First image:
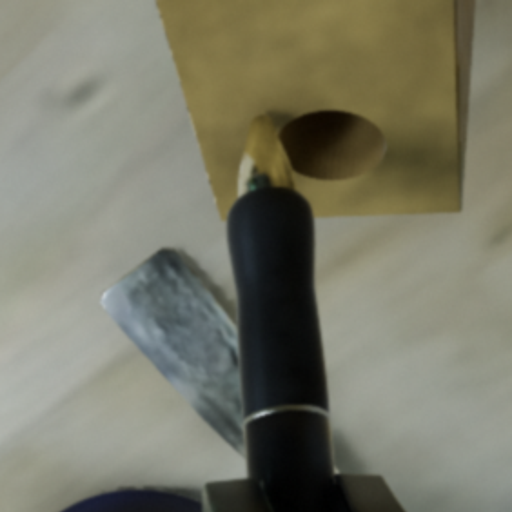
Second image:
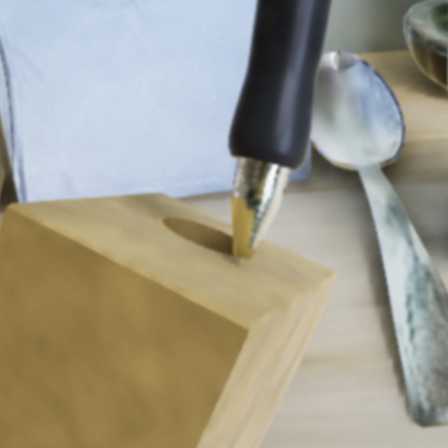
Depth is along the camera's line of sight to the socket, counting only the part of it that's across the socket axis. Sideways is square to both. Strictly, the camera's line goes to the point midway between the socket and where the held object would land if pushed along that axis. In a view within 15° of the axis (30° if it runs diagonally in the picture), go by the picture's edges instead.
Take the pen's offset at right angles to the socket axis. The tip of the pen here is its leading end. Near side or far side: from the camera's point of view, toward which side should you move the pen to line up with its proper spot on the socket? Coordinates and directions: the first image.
Far side
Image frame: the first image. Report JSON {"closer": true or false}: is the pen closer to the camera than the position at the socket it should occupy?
{"closer": true}
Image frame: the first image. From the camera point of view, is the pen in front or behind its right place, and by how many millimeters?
In front, 6.2 mm
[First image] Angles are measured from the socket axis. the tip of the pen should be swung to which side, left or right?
right
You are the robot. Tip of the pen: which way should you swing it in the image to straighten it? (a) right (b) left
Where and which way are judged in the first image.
a
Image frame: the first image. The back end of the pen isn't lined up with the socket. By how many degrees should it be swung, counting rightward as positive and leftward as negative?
-11°
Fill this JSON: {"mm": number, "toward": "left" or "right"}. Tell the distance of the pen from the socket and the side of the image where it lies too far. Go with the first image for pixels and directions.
{"mm": 10.3, "toward": "left"}
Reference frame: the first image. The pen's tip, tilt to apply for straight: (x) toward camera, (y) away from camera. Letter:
y
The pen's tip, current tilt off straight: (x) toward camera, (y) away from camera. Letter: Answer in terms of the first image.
x
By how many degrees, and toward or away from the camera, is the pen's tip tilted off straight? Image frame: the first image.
5 degrees, toward the camera.
